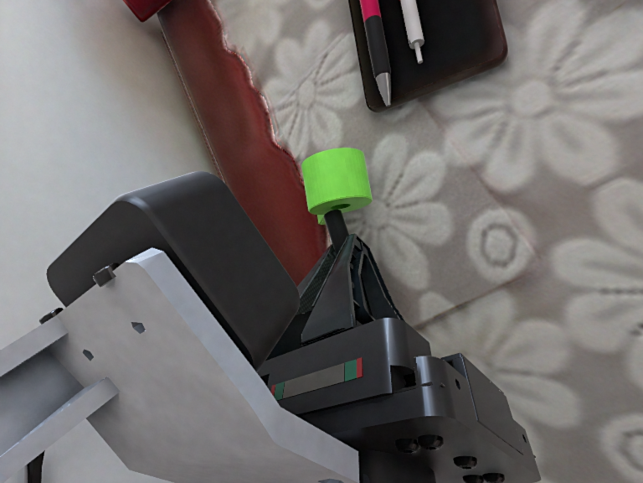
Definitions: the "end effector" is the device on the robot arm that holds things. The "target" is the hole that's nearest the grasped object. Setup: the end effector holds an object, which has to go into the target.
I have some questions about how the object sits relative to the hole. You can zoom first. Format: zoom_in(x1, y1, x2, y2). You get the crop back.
zoom_in(290, 180, 390, 280)
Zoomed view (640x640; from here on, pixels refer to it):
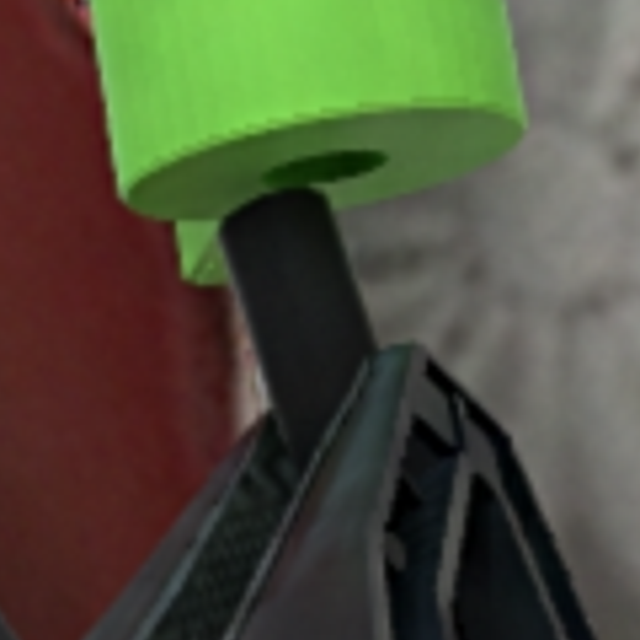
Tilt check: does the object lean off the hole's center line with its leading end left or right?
Left
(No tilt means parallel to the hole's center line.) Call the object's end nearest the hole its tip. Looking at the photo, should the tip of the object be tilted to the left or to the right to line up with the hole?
To the right.
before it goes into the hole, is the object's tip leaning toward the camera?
no
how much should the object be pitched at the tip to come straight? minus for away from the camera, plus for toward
+13°
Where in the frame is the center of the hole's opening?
(323, 169)
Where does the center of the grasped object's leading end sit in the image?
(273, 217)
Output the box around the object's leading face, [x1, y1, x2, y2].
[215, 186, 330, 247]
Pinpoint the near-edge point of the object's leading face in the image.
(266, 193)
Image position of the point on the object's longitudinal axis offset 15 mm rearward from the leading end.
(325, 375)
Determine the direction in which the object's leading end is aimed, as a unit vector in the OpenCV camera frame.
[-0.28, -0.89, 0.35]
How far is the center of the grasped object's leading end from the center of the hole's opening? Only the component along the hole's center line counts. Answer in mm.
2.8 mm
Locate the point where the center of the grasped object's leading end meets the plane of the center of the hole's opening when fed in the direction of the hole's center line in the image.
(267, 186)
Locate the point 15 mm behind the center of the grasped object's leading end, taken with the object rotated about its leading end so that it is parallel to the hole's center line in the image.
(301, 391)
